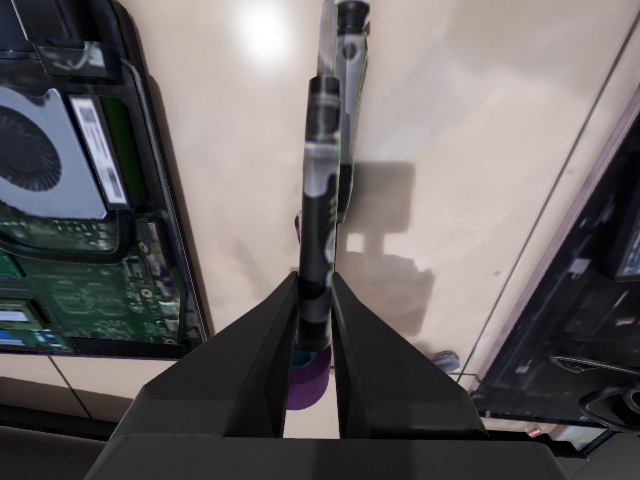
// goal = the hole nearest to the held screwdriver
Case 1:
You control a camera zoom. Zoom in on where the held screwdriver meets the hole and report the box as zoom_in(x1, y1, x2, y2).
zoom_in(200, 220, 420, 440)
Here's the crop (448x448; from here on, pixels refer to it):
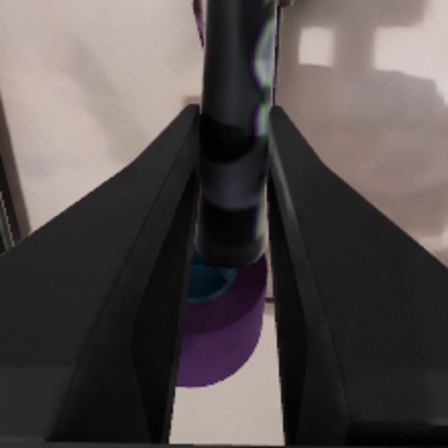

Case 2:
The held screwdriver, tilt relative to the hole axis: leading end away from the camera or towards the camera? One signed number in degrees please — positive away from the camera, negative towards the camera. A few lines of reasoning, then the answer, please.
If it were straight, the held screwdriver would be seen about 40° from end-on
It's seen about 48° from end-on
Its rear end leans 48 - 40 = 8° away from the camera, so its leading end points towards the camera
So: -8

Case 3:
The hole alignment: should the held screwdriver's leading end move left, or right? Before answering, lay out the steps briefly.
Leading end at (230, 245), hole at (196, 264)
Gap along the axis ≈ 8.3 mm
Pushed straight in, it lands at (229, 267)
Its miss has a component of 32.6 px right
Scale that way ≈ 3.72 px/mm
Offset = 32.6 / 3.72 = 8.8 mm
So: Left
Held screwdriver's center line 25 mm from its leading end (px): (234, 162)
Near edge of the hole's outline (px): (194, 298)
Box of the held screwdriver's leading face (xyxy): [195, 221, 265, 273]
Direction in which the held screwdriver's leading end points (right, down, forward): [-0.05, 0.95, 0.32]
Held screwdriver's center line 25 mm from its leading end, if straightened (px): (234, 171)
